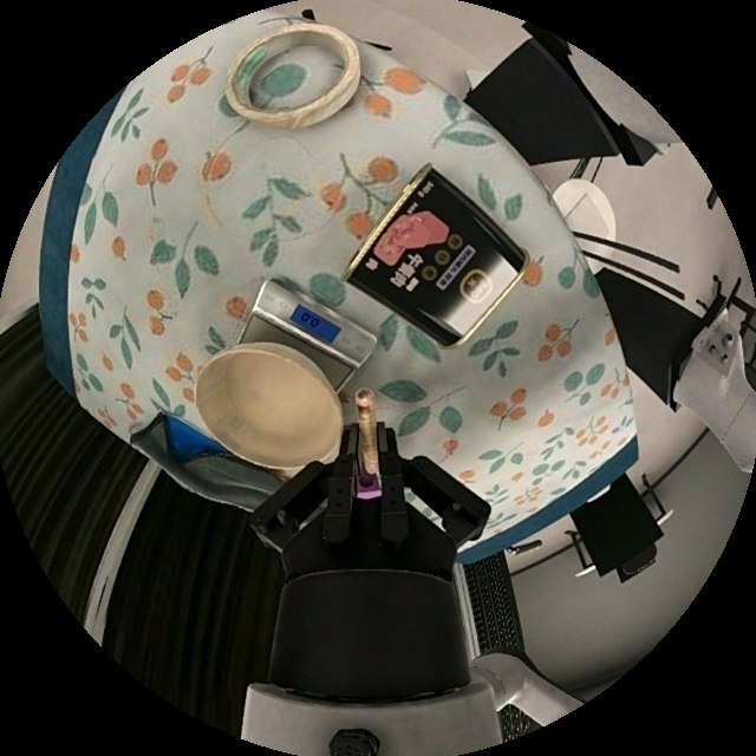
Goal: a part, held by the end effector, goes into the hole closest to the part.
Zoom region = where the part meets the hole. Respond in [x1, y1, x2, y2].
[330, 390, 450, 510]
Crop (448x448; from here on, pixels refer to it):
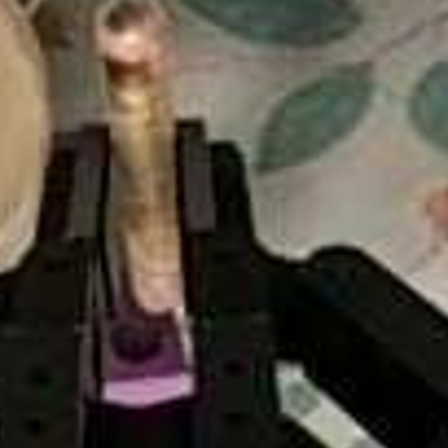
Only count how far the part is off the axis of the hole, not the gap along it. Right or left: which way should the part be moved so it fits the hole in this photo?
left
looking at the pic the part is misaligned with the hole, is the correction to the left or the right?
to the left
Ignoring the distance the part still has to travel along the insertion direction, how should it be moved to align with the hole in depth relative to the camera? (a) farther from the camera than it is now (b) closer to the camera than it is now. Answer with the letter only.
b
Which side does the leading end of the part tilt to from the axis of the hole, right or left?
right
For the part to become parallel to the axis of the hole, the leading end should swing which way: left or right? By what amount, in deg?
10° left
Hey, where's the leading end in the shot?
(161, 296)
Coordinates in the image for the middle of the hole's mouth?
(136, 339)
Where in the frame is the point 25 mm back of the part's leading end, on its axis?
(153, 229)
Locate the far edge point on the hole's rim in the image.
(140, 317)
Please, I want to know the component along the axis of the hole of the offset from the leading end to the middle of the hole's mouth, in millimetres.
9.0
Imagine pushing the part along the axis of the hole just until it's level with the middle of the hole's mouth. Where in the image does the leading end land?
(157, 317)
